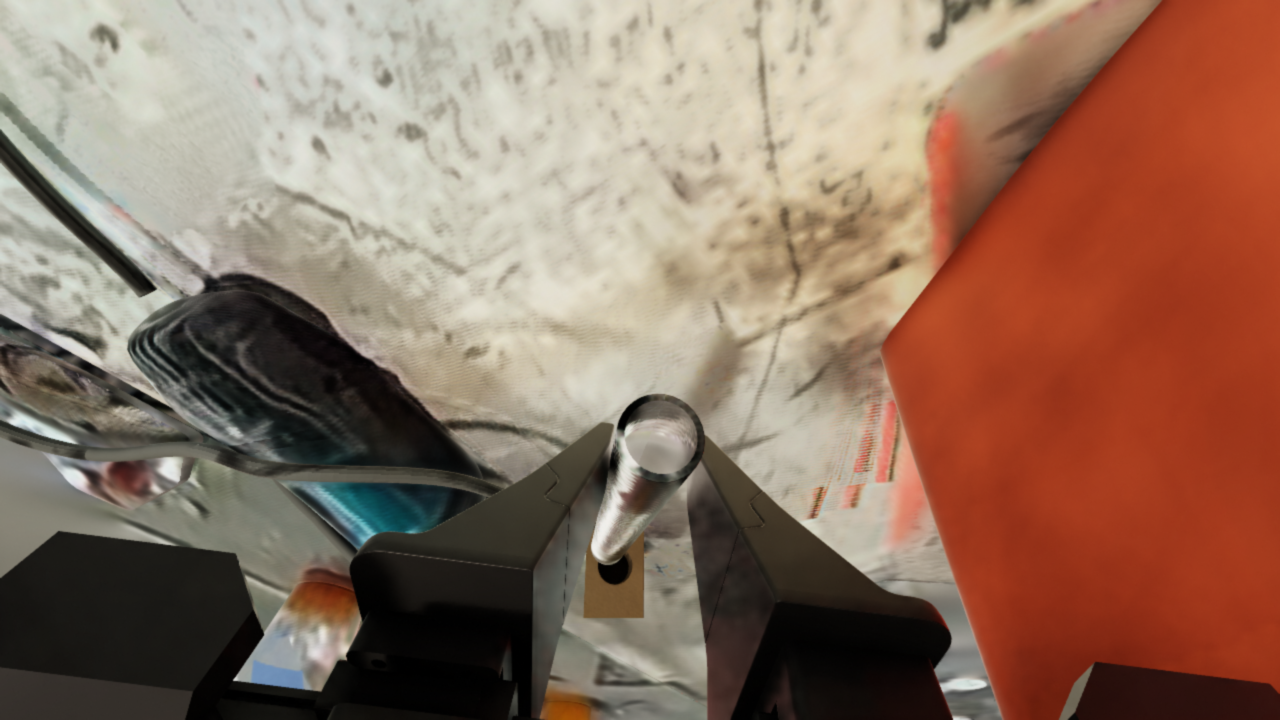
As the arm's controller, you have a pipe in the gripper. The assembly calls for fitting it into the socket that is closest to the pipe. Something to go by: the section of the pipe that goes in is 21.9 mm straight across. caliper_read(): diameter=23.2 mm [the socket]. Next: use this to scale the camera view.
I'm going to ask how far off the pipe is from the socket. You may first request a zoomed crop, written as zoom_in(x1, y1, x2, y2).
zoom_in(550, 510, 680, 640)
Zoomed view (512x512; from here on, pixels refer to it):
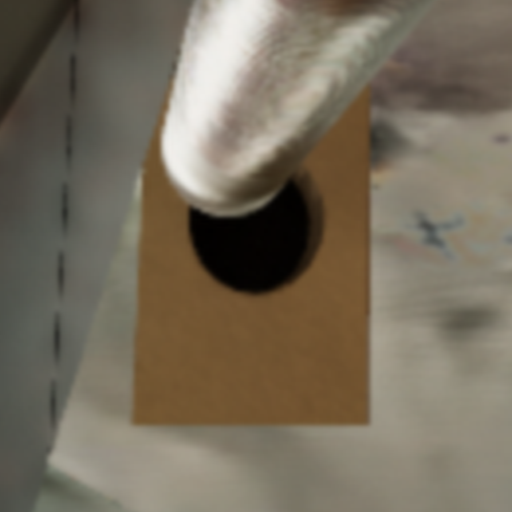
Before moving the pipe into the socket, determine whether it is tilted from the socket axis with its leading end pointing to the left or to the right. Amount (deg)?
left, 1°
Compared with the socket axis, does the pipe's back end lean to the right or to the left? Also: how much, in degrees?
right, 1°
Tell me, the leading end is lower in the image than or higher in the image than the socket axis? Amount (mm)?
higher, 10.8 mm
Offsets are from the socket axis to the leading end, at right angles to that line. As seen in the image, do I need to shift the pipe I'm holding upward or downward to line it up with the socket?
downward
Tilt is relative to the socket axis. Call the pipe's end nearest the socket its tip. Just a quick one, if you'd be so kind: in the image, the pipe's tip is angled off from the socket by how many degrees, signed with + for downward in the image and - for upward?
+2°
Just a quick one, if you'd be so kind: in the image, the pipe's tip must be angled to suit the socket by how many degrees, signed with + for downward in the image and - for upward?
-2°
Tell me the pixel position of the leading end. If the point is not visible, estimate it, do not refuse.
[228, 145]
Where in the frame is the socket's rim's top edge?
[258, 146]
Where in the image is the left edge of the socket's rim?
[187, 219]
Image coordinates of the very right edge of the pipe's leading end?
[295, 145]
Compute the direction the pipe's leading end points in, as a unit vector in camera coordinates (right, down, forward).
[-0.10, 0.41, 0.90]
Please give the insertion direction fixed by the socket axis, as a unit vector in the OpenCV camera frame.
[-0.08, 0.38, 0.92]
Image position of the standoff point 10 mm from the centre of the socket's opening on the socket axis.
[259, 217]
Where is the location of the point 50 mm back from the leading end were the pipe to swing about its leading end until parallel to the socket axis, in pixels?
[238, 121]
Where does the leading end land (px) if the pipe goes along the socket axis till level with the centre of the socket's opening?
[225, 151]
